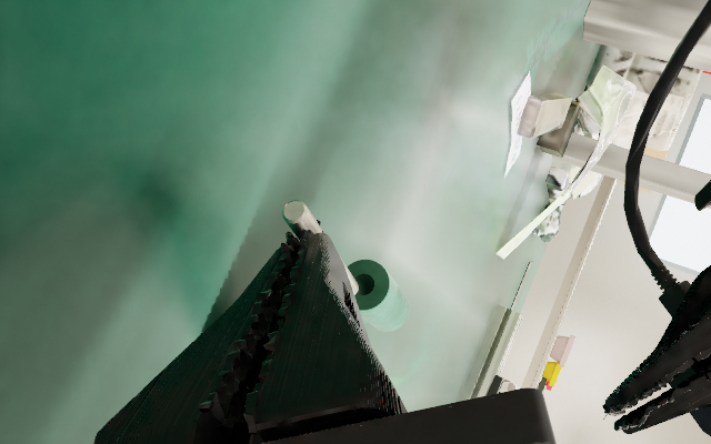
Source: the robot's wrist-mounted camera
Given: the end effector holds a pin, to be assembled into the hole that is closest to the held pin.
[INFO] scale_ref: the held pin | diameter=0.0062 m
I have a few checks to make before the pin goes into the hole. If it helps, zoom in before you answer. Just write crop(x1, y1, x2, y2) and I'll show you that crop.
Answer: crop(310, 230, 430, 350)
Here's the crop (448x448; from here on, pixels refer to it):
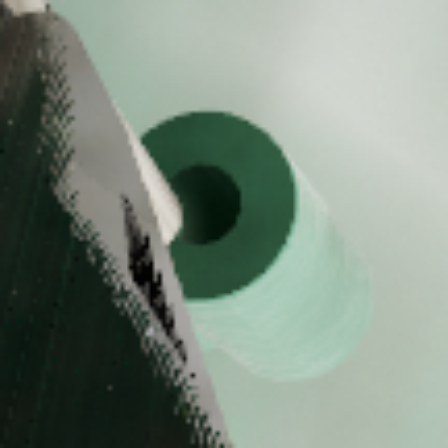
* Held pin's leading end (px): (145, 220)
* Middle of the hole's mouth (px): (200, 204)
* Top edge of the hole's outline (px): (200, 163)
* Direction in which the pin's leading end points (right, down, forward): [0.22, 0.41, 0.88]
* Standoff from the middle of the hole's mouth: 7 mm
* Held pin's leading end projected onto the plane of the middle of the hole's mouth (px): (167, 240)
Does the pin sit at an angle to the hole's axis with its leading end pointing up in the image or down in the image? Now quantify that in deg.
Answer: Unclear from this view: probably between 0 degrees and 42 degrees down. A closer look or another angle would help.
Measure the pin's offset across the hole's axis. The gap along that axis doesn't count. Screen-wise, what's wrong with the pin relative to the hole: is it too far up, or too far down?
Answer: It's too far down on the screen.
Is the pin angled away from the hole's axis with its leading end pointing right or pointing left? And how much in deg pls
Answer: Can't tell exactly from this view: probably between 29 degrees left and 12 degrees right. I'd look again from closer, or from another side.
